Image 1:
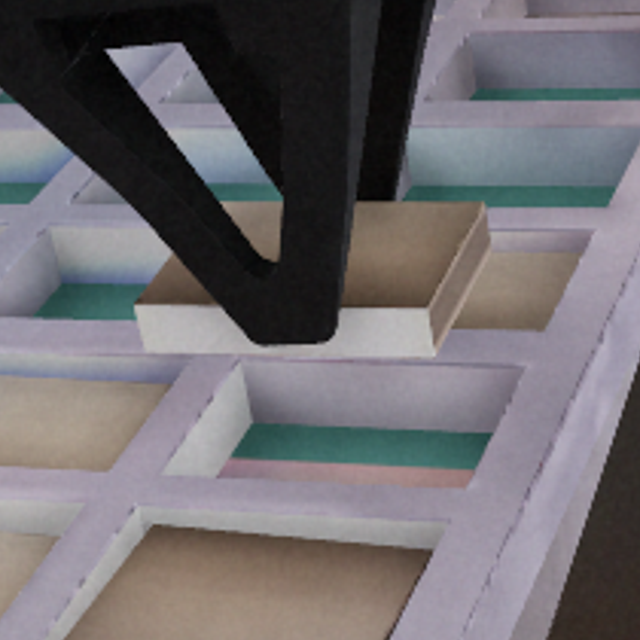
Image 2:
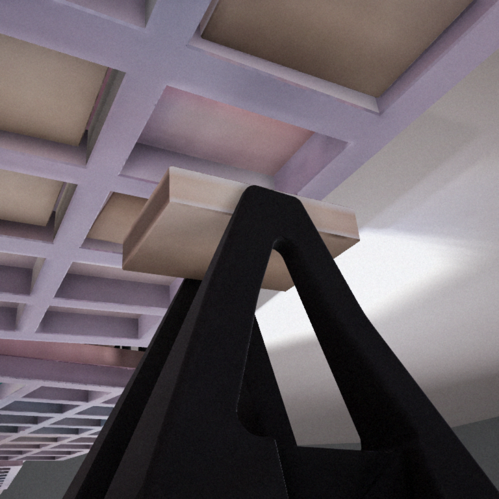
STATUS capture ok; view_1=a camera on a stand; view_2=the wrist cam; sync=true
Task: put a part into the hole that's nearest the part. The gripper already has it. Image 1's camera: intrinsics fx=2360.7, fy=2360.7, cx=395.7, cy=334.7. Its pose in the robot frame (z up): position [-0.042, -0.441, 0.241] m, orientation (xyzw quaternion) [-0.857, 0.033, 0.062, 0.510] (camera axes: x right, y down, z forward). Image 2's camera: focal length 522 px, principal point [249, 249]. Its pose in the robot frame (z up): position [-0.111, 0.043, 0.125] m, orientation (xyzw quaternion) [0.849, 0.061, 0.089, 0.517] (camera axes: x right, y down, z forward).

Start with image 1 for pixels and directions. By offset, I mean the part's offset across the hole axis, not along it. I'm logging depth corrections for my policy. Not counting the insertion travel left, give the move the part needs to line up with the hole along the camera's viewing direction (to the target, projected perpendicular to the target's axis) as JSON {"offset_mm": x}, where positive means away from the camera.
{"offset_mm": -2}
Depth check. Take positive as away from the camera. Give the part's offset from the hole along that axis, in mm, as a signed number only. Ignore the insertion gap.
+2
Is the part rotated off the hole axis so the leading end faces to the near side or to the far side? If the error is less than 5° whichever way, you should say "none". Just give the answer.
none
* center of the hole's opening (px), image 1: [345, 420]
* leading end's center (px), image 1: [321, 301]
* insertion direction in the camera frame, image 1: [0.14, 0.87, 0.47]
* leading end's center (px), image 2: [236, 223]
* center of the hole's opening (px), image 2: [232, 158]
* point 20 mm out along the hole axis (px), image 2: [237, 216]
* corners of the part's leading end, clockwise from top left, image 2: [170, 164], [355, 207], [282, 263], [122, 237]
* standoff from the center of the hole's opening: 23 mm
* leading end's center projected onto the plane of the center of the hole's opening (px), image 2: [230, 154]
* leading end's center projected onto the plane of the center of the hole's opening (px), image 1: [341, 415]
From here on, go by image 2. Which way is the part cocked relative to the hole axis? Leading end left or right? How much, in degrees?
1° right
